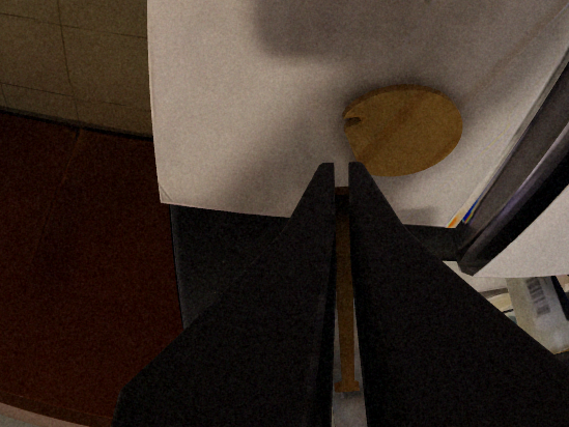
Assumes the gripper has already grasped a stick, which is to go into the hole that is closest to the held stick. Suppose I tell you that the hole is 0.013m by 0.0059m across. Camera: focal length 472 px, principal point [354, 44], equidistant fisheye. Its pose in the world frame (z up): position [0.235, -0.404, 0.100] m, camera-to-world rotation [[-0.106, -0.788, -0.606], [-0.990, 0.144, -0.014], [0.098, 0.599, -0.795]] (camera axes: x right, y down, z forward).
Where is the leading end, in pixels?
[347, 388]

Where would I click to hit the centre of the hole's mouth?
[356, 389]

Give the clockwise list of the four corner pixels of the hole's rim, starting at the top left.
[339, 385], [371, 380], [373, 393], [341, 397]

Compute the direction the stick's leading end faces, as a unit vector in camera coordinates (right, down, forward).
[0.01, 0.91, 0.41]

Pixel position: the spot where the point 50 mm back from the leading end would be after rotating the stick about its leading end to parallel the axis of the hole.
[332, 360]

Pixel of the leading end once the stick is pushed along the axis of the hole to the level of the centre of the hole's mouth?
[347, 389]

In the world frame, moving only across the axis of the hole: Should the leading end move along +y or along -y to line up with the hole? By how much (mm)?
-y, 4 mm

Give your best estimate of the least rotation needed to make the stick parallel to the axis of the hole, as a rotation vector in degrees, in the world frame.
[0, -13, 5]

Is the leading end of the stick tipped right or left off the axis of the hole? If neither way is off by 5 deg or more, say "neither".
neither

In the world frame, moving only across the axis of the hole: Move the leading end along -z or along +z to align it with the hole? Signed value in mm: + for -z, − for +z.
0

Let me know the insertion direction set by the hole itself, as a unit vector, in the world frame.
[-1.00, 0.03, 0.00]

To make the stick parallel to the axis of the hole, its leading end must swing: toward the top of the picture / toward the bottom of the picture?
Up

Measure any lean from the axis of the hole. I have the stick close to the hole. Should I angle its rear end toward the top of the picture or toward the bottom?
Bottom

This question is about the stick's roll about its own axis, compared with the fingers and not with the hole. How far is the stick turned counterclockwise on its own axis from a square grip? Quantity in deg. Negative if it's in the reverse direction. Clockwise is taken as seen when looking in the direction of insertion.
4
